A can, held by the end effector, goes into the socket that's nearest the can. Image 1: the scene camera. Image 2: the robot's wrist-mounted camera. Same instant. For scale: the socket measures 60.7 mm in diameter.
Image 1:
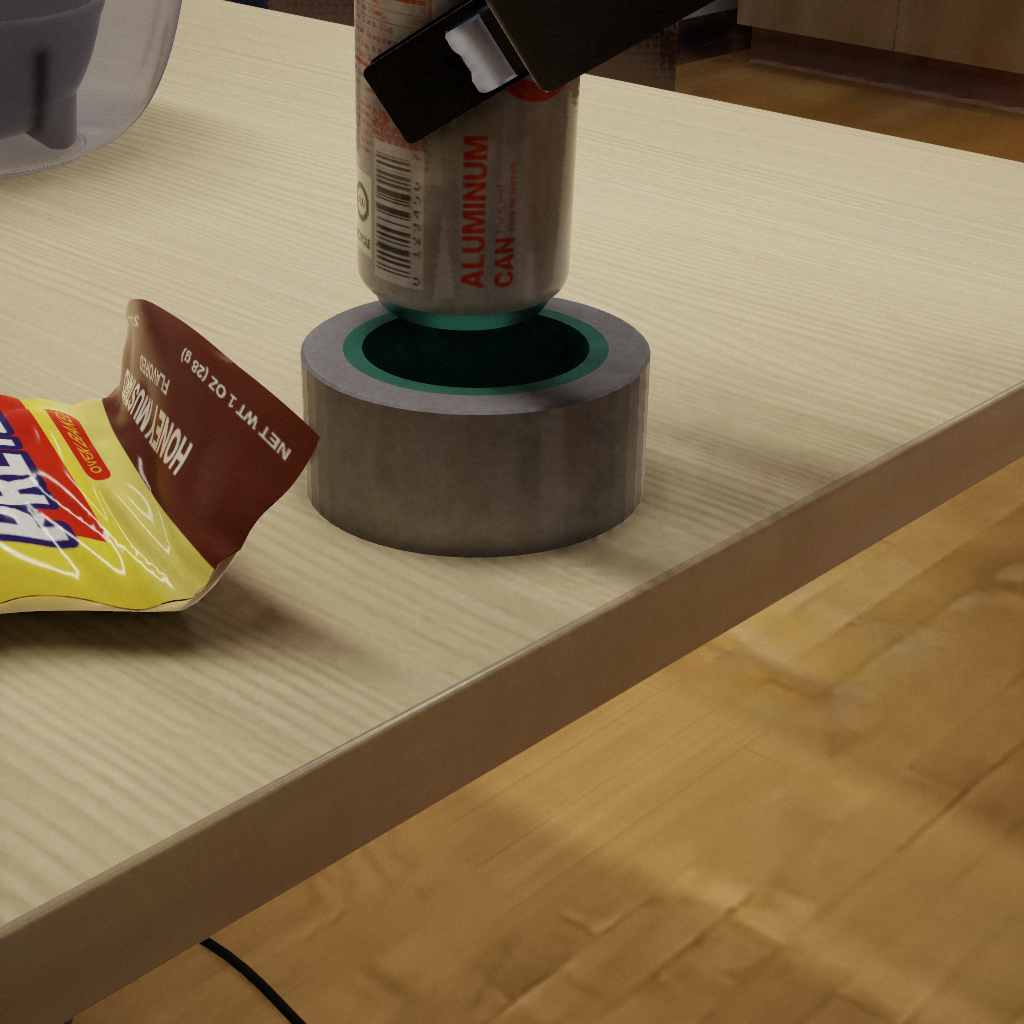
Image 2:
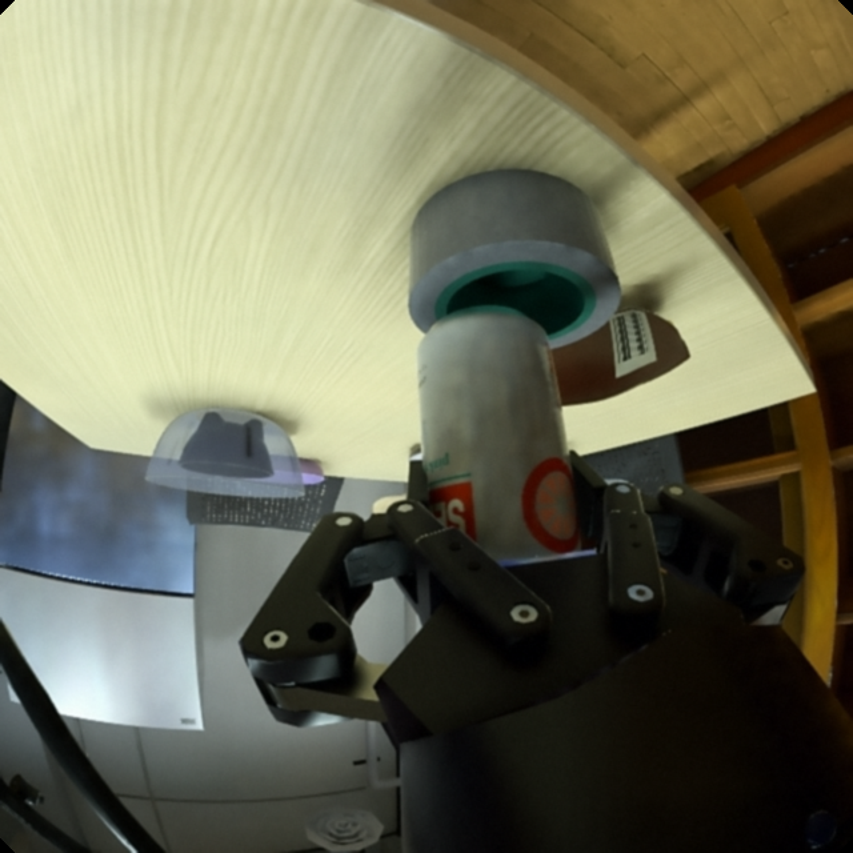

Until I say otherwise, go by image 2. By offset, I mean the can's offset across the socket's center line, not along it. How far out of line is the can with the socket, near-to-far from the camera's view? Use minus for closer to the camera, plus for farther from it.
+4.5 mm

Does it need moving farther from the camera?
No.

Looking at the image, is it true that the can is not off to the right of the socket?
Yes

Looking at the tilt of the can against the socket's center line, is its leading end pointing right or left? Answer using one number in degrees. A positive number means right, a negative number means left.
-4

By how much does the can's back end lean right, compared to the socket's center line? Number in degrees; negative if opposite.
4

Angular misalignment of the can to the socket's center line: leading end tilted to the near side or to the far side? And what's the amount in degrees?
2° to the far side

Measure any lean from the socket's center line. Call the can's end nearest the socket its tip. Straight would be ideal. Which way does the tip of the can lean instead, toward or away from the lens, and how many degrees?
Away from the lens, 2°
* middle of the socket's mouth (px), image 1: [475, 345]
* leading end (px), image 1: [462, 297]
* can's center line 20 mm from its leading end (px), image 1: [464, 228]
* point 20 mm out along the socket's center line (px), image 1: [476, 273]
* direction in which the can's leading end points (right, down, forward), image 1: [-0.04, 0.87, 0.50]
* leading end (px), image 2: [480, 333]
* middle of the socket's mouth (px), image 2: [516, 310]
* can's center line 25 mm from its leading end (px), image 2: [487, 385]
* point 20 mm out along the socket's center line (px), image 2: [520, 352]
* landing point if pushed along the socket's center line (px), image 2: [479, 318]
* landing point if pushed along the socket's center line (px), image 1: [462, 324]
